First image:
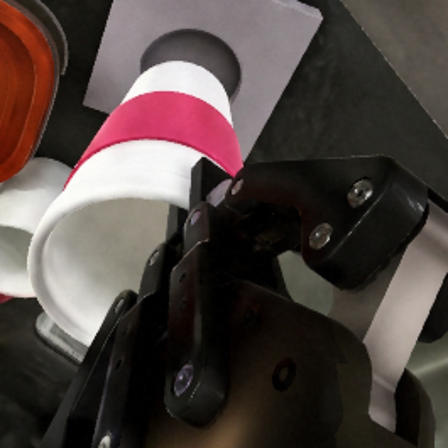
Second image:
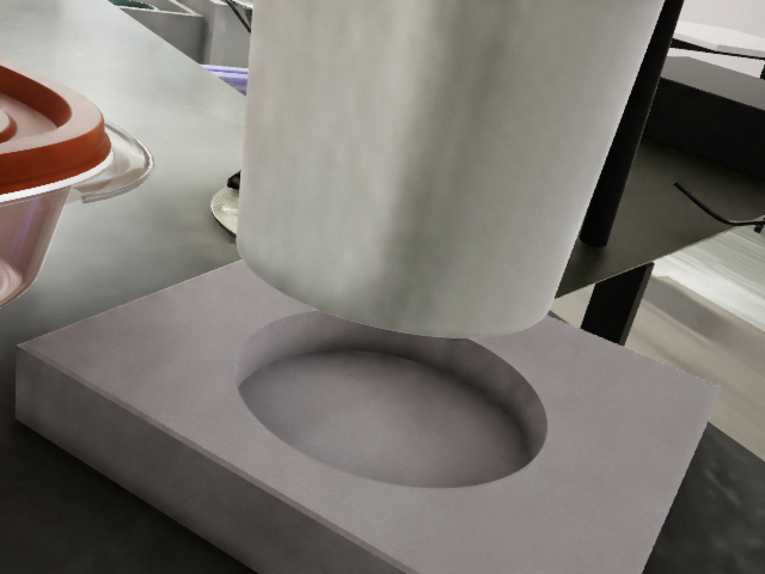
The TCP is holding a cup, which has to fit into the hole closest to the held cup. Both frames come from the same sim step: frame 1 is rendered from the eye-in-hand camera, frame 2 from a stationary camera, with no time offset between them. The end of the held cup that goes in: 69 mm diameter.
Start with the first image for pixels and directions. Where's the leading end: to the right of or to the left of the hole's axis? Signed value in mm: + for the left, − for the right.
4

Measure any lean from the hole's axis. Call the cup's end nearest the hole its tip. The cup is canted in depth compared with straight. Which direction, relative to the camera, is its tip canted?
Away from the camera

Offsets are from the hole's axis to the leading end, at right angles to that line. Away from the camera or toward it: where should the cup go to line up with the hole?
Toward it

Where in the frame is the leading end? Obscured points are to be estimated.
x=178, y=108

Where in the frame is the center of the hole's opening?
x=188, y=78

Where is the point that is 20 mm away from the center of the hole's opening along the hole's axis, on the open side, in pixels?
x=187, y=91

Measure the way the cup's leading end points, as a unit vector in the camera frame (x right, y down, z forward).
[0.11, -0.45, 0.88]

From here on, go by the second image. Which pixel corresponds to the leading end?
x=393, y=271

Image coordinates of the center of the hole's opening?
x=393, y=384

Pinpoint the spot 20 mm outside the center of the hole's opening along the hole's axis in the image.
x=410, y=310

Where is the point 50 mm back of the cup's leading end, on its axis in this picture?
x=445, y=31

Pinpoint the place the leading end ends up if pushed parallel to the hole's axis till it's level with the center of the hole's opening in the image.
x=366, y=393

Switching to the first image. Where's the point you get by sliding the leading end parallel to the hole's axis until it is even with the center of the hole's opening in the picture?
x=181, y=87
